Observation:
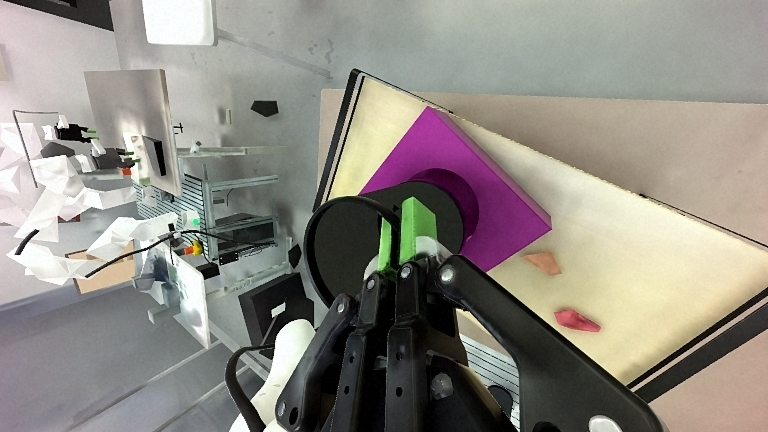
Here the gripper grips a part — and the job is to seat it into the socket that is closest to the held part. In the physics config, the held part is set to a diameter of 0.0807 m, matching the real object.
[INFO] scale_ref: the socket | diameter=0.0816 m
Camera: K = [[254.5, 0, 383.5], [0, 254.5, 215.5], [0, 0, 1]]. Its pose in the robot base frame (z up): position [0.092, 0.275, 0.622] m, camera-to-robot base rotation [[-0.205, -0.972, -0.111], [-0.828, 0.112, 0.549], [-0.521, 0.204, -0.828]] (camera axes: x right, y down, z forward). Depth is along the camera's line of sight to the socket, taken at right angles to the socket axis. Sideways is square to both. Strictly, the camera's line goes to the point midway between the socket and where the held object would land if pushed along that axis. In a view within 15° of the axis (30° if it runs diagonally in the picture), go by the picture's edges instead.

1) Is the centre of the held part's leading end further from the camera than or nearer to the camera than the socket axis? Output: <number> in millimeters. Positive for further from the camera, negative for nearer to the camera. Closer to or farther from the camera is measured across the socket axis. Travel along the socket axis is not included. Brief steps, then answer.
Leading end at [421, 225], socket at [435, 211]
Gap along the axis ≈ 29.8 mm
Pushed straight in, it lands at [433, 218]
Its miss has a component of 4.9 px further from the camera
Scale that way ≈ 0.96 px/mm
Offset = 4.9 / 0.96 = 5.1 mm
=> +5.1

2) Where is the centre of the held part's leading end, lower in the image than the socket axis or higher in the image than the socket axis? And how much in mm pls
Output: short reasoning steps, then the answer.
Leading end at [421, 225], socket at [435, 211]
Gap along the axis ≈ 29.8 mm
Pushed straight in, it lands at [433, 218]
Its miss has a component of 5.1 px toward the bottom of the picture
Scale that way ≈ 1.03 px/mm
Offset = 5.1 / 1.03 = 5.0 mm
=> 5.0 mm lower

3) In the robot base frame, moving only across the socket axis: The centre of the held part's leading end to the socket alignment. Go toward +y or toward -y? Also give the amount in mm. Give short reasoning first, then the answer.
Move toward the bottom of the picture ≈ -5.0 mm, along [-0.94, -0.35, 0.00]
Move further from the camera ≈ -5.1 mm, along [-0.35, 0.94, 0.00]
y: -5.0 × -0.35 + -5.1 × 0.94 = -3.0 mm
=> 3.0 mm -y

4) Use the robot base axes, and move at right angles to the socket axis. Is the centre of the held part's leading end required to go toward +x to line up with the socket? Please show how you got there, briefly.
Move toward the bottom of the picture ≈ -5.0 mm, along [-0.94, -0.35, 0.00]
Move further from the camera ≈ -5.1 mm, along [-0.35, 0.94, 0.00]
x: -5.0 × -0.94 + -5.1 × -0.35 = 6.5 mm
=> yes

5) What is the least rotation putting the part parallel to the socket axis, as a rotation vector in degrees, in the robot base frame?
[0, 0, 0]

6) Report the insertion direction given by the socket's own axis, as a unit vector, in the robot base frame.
[0.00, 0.00, -1.00]

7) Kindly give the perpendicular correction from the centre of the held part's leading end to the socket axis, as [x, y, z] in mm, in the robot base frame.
[6.5, -3.0, 0.0]
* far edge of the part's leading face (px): [388, 243]
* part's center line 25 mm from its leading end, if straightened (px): [408, 232]
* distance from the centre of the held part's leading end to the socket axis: 7.1 mm
